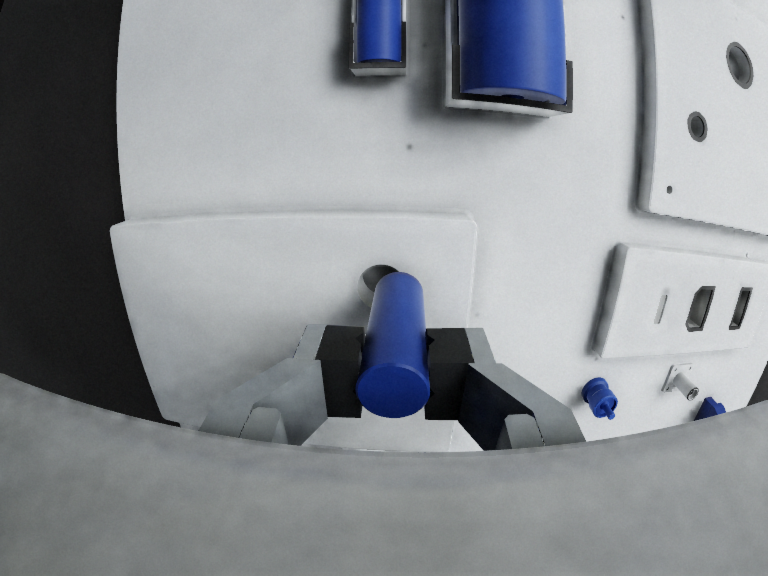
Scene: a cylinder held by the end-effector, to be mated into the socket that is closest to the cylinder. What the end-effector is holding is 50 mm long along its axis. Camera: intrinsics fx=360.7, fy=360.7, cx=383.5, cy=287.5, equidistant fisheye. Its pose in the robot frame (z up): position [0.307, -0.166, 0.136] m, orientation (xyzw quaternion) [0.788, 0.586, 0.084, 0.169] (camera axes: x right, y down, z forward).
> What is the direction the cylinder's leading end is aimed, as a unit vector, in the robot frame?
[-0.06, 0.02, -1.00]

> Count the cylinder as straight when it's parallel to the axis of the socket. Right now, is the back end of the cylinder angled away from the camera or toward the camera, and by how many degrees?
Away from the camera, 3 degrees

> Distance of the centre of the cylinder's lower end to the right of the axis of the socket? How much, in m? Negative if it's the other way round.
0.0062

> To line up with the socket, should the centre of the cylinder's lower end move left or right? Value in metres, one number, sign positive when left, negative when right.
0.0062

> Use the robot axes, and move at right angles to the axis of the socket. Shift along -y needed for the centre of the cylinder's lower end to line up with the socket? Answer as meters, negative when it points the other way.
0.0058
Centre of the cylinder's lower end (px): (399, 293)
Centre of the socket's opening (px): (381, 287)
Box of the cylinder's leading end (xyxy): [374, 271, 423, 314]
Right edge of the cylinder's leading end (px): (423, 296)
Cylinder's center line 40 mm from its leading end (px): (394, 366)
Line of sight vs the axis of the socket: 22°
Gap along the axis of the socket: 0.0045 m
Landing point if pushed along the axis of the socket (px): (399, 288)
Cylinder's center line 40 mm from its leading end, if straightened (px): (394, 358)
